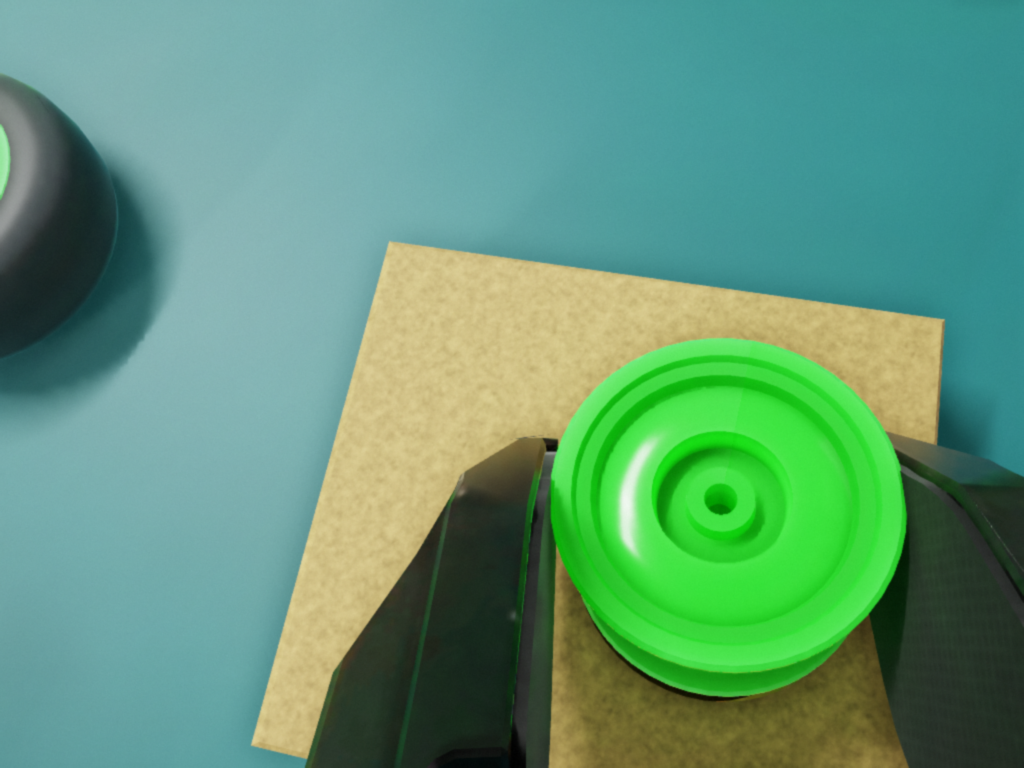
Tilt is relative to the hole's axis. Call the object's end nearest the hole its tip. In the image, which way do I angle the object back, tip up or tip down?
Tip up

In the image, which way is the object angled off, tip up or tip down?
Tip down

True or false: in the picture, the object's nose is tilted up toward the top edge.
False

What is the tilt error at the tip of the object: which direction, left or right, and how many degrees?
Right, 4°

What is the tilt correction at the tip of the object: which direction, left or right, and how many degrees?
Left, 4°

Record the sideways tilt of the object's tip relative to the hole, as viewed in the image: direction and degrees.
Right, 4°
